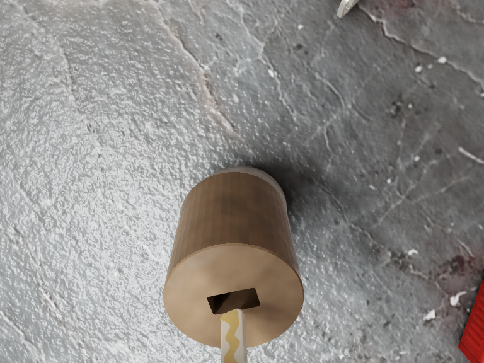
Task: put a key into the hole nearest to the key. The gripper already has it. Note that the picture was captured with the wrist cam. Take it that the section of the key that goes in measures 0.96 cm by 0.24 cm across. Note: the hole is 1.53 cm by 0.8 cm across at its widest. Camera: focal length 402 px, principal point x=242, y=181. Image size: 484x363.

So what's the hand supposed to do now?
Roll the key 12 degrees clockwise, as seen from its tail end. Then guide it straight in.
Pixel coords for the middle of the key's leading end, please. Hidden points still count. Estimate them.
x=232, y=312
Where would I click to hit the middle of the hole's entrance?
x=233, y=301
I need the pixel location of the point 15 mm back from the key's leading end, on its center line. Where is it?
x=233, y=355
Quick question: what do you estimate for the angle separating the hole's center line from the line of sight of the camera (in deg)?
45 degrees
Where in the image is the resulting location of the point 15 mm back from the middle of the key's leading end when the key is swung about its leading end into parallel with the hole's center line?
x=232, y=355
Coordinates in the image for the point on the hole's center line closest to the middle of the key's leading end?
x=233, y=312
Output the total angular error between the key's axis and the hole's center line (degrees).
1 degree
